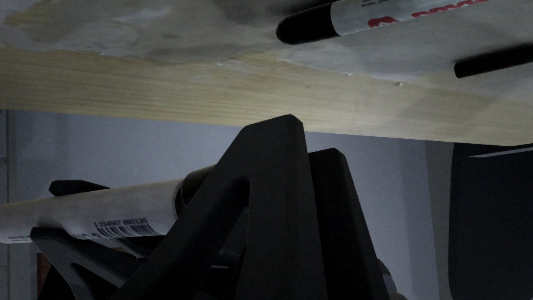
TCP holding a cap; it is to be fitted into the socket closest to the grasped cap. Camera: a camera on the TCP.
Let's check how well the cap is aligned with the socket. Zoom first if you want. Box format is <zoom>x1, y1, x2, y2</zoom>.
<zoom>130, 140, 240, 250</zoom>
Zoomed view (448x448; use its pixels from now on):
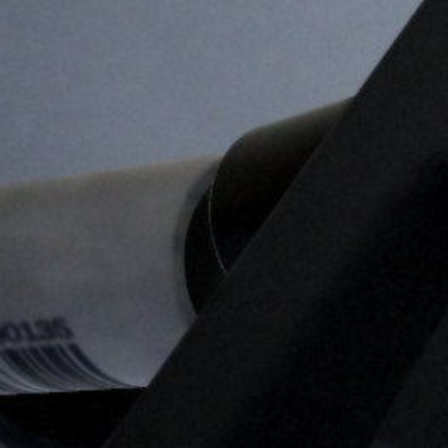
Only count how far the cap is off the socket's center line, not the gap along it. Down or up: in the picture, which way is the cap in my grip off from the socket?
up
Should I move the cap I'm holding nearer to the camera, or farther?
I should move it farther.
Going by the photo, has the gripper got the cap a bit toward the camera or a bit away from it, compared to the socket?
A bit toward the camera, 3.9 mm.
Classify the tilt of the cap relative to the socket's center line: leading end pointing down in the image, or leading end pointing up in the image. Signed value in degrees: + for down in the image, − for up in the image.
6
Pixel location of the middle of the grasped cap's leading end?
(282, 225)
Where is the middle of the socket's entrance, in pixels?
(263, 263)
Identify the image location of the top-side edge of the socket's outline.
(253, 164)
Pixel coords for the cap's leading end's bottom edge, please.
(300, 326)
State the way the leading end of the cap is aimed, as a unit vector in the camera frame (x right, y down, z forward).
[-0.73, 0.23, 0.64]
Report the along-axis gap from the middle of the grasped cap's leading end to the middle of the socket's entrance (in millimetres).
6.5 mm
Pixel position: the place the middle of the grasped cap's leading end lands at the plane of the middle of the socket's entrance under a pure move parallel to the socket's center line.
(210, 234)
